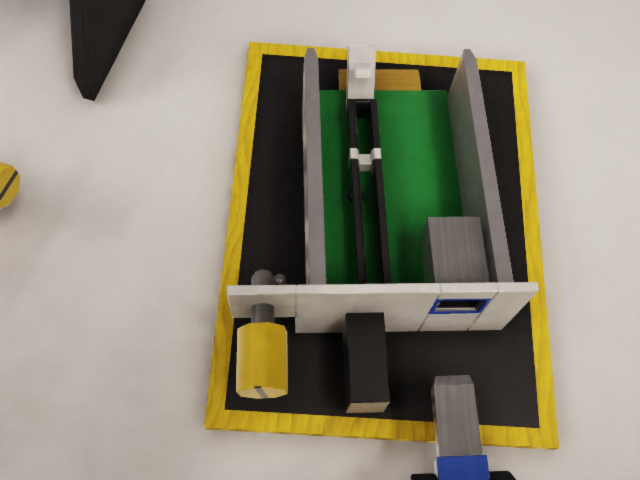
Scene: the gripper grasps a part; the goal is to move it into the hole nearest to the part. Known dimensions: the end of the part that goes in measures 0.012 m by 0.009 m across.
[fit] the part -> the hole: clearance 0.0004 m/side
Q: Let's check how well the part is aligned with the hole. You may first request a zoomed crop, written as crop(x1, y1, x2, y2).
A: crop(290, 200, 570, 480)
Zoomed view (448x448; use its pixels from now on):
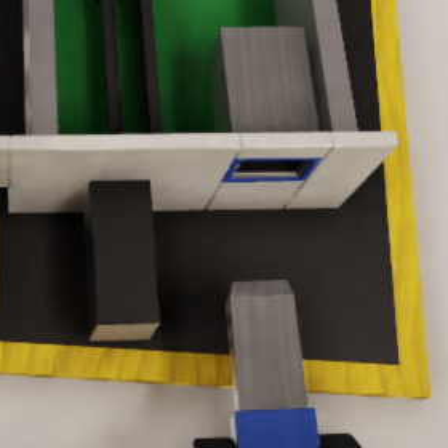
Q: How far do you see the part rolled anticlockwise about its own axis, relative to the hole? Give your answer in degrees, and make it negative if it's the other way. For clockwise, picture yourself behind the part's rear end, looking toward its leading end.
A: +8
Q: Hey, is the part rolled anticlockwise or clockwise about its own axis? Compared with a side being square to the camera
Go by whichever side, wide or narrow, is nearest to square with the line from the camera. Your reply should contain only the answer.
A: clockwise
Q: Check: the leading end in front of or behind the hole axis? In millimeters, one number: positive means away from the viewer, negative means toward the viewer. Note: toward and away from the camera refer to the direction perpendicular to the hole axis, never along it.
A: +2.3
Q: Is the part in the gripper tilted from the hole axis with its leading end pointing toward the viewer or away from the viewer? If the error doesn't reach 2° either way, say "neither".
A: neither
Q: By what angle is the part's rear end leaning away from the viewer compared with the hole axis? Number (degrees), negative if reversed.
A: 0
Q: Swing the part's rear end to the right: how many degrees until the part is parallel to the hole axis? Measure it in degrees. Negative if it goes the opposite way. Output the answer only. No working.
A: 0
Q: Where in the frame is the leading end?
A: (257, 284)
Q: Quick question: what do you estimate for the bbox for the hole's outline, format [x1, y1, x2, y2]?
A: [231, 160, 312, 180]
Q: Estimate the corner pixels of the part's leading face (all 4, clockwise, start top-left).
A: (229, 281), (289, 278), (284, 288), (226, 291)
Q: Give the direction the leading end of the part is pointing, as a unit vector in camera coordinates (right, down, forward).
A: [-0.02, -0.91, 0.42]
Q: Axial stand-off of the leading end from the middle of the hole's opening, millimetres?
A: 21.4 mm
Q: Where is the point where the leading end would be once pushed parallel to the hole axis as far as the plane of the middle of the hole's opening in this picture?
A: (244, 177)
